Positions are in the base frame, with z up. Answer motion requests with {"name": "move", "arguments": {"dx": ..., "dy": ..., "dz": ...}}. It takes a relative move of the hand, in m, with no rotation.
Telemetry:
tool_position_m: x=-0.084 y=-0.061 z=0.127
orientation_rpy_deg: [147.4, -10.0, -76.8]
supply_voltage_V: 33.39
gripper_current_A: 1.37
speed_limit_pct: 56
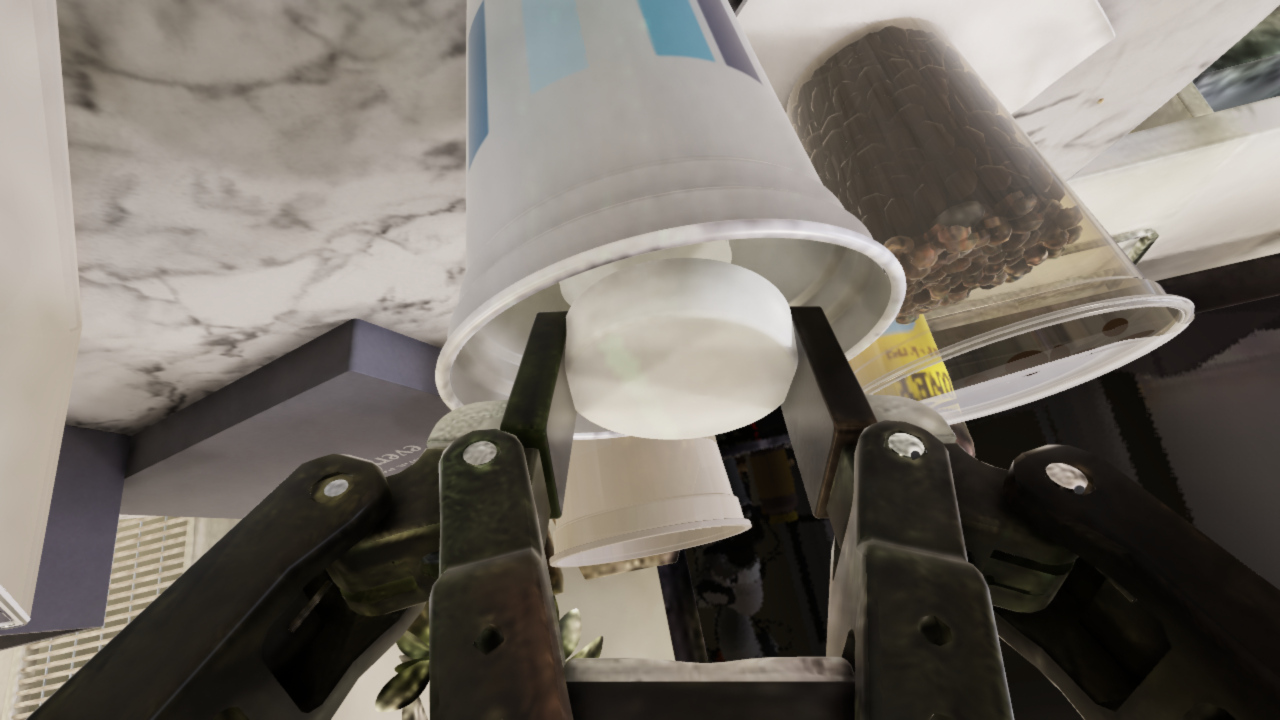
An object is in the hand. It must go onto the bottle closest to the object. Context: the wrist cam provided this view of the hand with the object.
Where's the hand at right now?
x=-0.084 y=-0.061 z=0.127

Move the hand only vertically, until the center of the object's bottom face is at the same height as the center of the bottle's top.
{"name": "move", "arguments": {"dx": 0.000, "dy": 0.000, "dz": -0.020}}

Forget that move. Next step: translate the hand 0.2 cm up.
{"name": "move", "arguments": {"dx": 0.000, "dy": 0.000, "dz": 0.002}}
